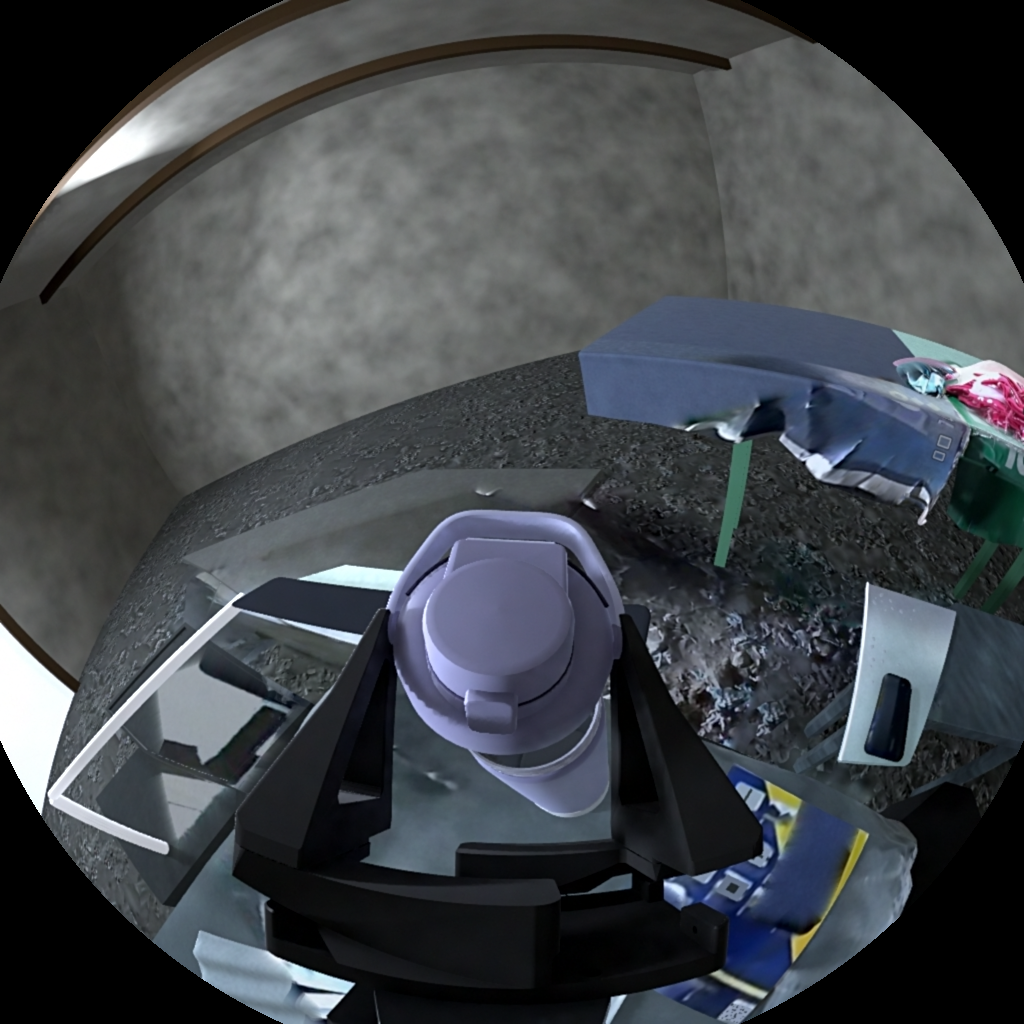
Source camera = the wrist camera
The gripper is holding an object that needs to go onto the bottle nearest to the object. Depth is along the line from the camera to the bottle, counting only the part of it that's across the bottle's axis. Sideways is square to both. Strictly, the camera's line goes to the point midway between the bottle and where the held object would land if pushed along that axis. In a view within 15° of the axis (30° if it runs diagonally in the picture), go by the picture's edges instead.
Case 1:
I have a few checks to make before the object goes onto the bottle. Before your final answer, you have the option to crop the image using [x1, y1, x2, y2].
[320, 520, 700, 900]
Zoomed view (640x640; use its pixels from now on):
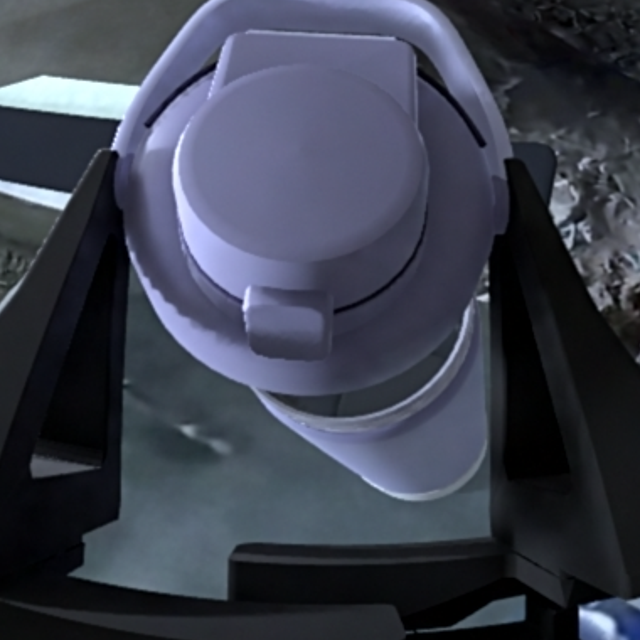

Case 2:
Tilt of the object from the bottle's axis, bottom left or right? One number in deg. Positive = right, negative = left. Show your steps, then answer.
Bottom at [310, 233]
30 mm back along its center line: [308, 148]
If it were straight, that would be at [269, 150]
The difference has a component of 35.7 px right
At about 5.89 px/mm, that's 35.7 / 5.89 = 6.1 mm
Its tail end leans asin(6.1 / 30) = 12° that way, so its bottom points left
Answer: -12

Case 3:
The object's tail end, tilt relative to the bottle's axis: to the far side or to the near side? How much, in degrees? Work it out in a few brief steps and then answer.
Bottom at [310, 233]
30 mm back along its center line: [308, 148]
If it were straight, that would be at [269, 150]
The difference has a component of 12.3 px to the near side
At about 4.56 px/mm, that's 12.3 / 4.56 = 2.7 mm
Its tail end leans asin(2.7 / 30) = 5° that way, so its bottom points to the far side
Answer: near side, 5°

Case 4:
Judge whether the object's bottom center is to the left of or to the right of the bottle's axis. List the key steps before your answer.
Bottom at [310, 233], bottle at [344, 304]
Gap along the axis ≈ 39.6 mm
Pushed straight on, it lands at [347, 304]
Its miss has a component of 2.7 px right
Scale that way ≈ 3.94 px/mm
Offset = 2.7 / 3.94 = 0.7 mm
Answer: right

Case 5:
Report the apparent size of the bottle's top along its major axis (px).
253 px

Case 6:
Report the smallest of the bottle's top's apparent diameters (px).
222 px

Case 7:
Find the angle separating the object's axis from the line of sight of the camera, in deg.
29°

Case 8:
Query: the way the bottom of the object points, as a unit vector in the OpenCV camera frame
[0.00, 0.77, 0.64]
